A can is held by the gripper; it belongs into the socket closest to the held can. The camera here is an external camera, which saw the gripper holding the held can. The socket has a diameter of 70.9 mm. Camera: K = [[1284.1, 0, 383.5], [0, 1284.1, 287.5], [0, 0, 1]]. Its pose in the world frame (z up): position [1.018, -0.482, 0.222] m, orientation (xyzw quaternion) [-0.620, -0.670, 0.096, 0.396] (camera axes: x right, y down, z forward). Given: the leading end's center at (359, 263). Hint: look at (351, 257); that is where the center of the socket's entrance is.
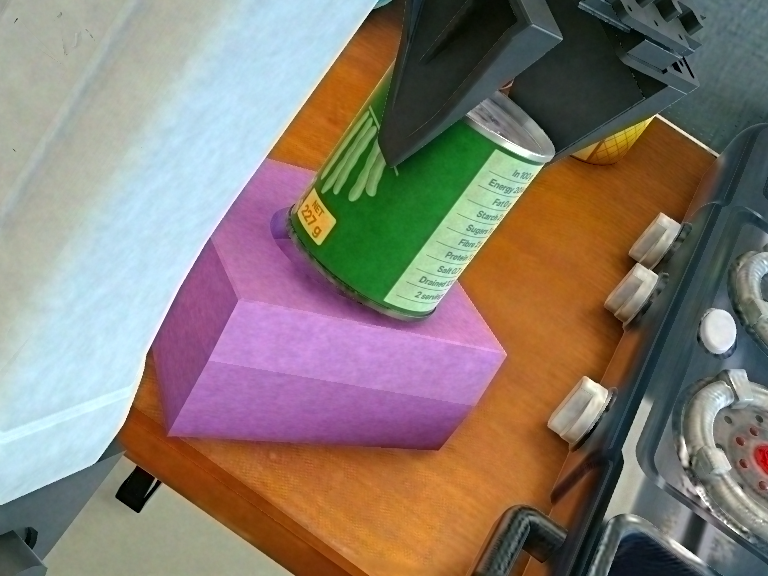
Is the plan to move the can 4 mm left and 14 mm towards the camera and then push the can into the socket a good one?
No. That move goes the wrong way. Swing the can's rear end 7° left and 3° towards the camera, pivoting on its leading end. Shift the can 4 mm left and 14 mm away from the camera. Then slide it straight in.

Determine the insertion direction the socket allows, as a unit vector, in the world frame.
[0.29, -0.09, -0.95]

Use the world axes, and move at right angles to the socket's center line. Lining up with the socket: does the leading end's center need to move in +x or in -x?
-x

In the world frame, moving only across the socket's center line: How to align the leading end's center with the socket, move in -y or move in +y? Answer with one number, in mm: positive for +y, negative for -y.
2

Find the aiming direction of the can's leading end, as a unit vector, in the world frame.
[0.29, -0.22, -0.93]

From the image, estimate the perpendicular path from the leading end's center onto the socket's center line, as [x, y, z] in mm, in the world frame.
[-13.7, 2.0, -4.4]

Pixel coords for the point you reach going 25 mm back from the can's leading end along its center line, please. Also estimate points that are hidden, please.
(396, 213)

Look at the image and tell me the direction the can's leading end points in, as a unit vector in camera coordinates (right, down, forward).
[-0.56, 0.75, 0.36]

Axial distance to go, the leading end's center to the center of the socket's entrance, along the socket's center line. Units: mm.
6 mm

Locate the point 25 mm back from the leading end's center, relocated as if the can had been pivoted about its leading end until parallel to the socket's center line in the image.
(388, 210)

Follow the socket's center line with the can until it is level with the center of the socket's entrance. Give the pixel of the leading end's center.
(353, 275)
